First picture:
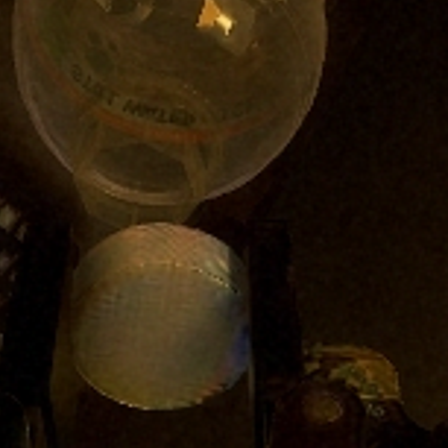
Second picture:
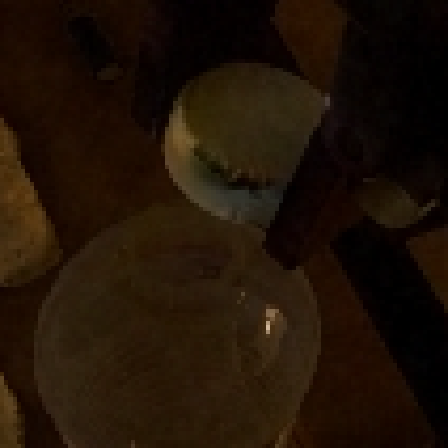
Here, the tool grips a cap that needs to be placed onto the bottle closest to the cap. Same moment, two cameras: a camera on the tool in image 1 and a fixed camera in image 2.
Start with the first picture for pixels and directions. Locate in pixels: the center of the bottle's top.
(137, 187)

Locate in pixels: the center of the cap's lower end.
(162, 300)

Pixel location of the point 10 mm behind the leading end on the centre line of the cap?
(160, 340)

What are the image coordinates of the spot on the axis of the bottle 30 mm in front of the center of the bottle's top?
(111, 306)

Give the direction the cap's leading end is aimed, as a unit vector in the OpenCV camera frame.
[-0.01, -0.59, 0.81]

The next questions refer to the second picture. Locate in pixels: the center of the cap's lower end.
(251, 158)

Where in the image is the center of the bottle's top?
(185, 243)

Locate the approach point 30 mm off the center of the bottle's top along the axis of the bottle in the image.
(185, 158)

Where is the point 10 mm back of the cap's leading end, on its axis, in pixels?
(266, 124)

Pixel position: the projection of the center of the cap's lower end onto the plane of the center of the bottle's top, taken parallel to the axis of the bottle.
(241, 253)

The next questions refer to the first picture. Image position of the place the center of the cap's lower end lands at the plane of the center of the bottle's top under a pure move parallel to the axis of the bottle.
(186, 162)

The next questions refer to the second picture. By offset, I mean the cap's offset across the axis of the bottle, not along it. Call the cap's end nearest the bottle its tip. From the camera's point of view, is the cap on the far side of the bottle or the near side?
The near side

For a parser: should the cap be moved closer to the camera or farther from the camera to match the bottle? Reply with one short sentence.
It should be moved farther from the camera.

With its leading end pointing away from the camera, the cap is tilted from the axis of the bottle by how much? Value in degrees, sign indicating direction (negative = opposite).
-1

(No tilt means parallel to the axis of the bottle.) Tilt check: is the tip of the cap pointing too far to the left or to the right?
left

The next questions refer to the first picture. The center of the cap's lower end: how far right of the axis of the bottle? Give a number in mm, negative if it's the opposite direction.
+7.7

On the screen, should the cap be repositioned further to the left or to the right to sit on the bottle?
It should be repositioned further to the left.
